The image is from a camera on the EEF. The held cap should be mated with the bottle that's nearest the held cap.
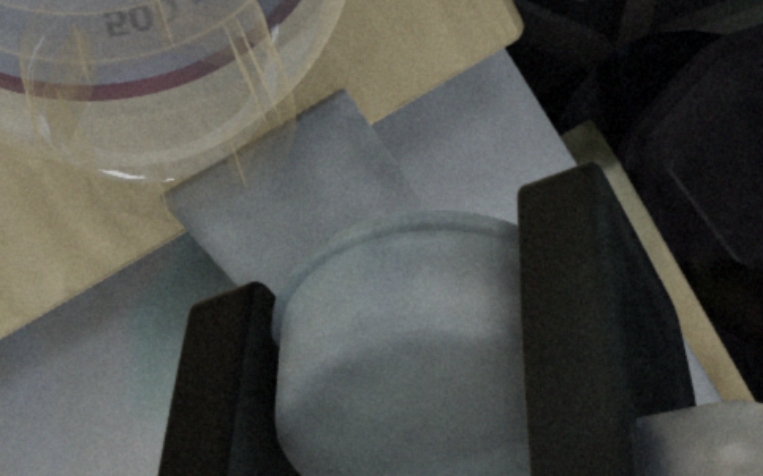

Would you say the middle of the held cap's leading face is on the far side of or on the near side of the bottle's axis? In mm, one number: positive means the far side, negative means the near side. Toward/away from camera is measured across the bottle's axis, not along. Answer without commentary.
9

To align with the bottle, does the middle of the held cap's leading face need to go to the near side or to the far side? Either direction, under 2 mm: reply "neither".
Near side

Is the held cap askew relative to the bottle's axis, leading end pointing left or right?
Right

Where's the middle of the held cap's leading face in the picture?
[436, 328]

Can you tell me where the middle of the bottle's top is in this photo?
[170, 135]

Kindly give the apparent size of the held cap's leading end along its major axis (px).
327

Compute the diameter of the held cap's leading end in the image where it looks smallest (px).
220

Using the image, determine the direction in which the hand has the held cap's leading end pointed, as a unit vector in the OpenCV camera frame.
[-0.01, -0.69, 0.72]

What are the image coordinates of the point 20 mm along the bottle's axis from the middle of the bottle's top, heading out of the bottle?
[209, 271]

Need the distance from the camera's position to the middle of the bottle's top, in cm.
13.6 cm

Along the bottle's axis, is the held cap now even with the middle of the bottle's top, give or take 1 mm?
No

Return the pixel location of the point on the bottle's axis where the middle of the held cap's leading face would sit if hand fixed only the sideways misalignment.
[226, 331]

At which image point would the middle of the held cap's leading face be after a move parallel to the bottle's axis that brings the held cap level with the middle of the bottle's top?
[355, 145]
